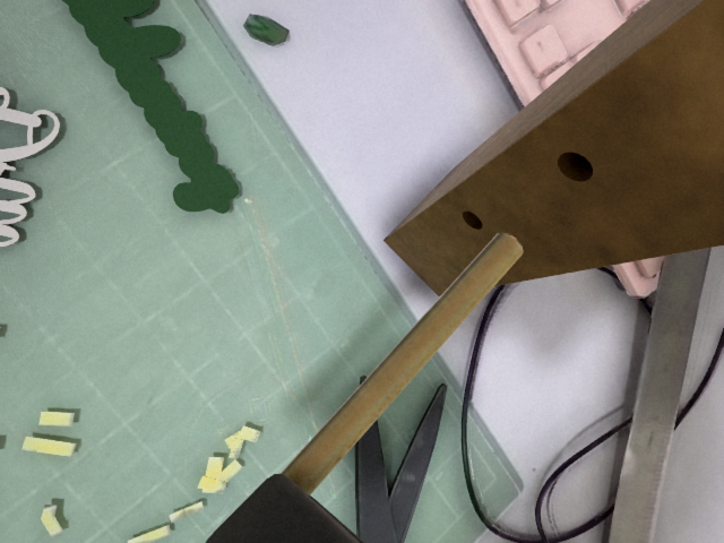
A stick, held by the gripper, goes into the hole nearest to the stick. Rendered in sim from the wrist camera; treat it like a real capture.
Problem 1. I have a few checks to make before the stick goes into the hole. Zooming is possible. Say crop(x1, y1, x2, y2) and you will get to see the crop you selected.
crop(360, 20, 700, 360)
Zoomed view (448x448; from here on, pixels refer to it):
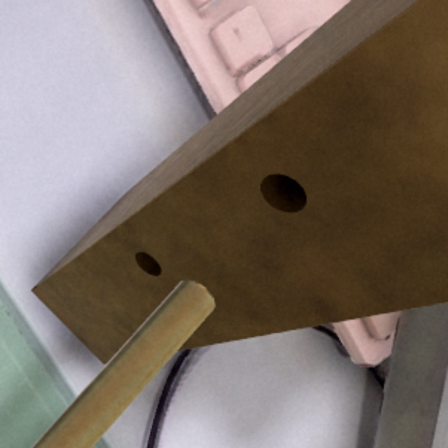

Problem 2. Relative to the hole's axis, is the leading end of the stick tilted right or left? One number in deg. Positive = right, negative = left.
1

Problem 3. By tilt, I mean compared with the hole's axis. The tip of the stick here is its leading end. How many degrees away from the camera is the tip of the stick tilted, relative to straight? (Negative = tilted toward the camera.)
-4°

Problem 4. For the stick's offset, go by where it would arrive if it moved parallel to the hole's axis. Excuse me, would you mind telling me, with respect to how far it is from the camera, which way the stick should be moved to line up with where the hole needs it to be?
Farther from the camera

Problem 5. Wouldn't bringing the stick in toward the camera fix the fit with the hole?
No

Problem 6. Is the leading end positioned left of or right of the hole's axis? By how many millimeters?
right, 0.3 mm
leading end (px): (199, 292)
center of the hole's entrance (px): (282, 193)
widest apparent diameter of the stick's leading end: 42 px
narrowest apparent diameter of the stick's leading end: 18 px
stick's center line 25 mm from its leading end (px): (70, 437)
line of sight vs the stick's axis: 65 degrees
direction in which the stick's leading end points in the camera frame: [0.68, -0.71, 0.16]
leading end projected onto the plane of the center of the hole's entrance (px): (297, 180)
